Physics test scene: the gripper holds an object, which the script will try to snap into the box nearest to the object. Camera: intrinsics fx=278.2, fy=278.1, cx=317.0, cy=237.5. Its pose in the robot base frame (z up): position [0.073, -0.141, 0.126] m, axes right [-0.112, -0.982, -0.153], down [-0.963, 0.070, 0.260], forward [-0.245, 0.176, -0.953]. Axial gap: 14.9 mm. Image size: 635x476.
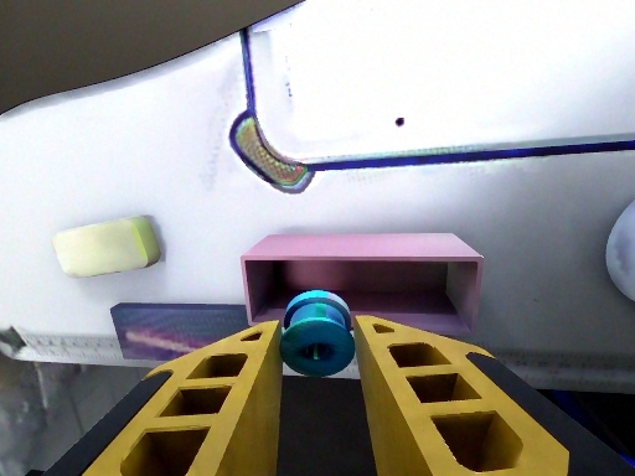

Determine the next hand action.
Swing the object's rear end 9° to the left and 8° toward the viewer, pivoting on its leading end. Shift the object 12.1 mm to the right and 4.4 mm toward the viewer. Then slide it straight in.
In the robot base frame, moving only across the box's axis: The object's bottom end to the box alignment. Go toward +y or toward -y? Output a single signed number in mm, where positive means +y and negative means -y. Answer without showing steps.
-12.8
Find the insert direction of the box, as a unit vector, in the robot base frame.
[0.00, 0.00, -1.00]
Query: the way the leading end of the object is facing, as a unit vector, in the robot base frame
[0.17, 0.12, -0.98]
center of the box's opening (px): (354, 294)
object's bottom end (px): (317, 317)
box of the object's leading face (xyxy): [285, 290, 350, 342]
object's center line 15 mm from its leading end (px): (317, 349)
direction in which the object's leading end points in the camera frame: [0.01, -0.40, 0.91]
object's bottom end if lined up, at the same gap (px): (352, 314)
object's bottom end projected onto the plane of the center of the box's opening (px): (323, 298)
